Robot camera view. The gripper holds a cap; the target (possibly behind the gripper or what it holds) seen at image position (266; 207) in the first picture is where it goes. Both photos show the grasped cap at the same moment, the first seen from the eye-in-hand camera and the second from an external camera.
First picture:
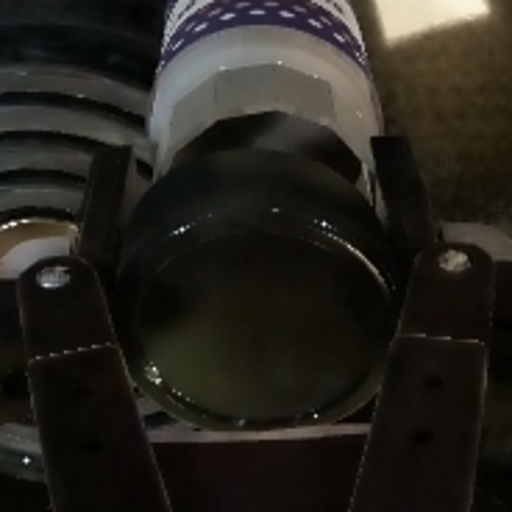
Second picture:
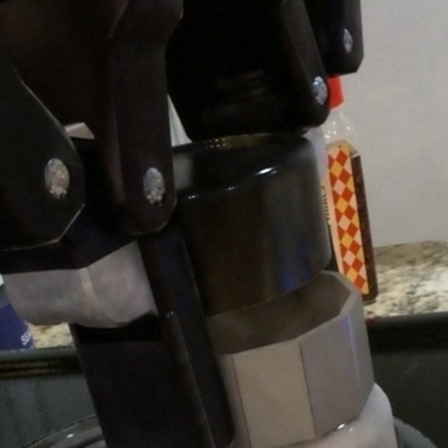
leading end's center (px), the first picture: [253, 262]
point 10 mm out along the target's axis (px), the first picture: [267, 238]
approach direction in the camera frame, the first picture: [-0.04, -0.33, 0.94]
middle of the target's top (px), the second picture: [241, 308]
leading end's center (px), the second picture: [202, 279]
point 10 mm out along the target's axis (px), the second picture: [229, 253]
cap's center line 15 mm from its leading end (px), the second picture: [185, 197]
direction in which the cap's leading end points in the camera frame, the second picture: [0.23, 0.91, 0.34]
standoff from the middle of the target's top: 0.0045 m
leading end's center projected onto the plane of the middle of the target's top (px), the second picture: [207, 302]
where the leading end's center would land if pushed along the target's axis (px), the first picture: [253, 248]
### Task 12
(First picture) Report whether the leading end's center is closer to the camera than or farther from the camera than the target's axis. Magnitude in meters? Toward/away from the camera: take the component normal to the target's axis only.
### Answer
0.0081 m farther
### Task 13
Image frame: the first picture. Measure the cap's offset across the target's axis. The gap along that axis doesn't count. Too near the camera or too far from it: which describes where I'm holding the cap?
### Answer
Too far from it.
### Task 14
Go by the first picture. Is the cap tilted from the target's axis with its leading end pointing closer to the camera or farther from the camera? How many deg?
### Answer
1.0° farther
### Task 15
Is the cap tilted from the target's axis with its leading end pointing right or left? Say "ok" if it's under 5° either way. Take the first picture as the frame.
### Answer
ok
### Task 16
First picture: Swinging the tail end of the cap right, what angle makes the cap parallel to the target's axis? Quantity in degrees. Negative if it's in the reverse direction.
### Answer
-0.5
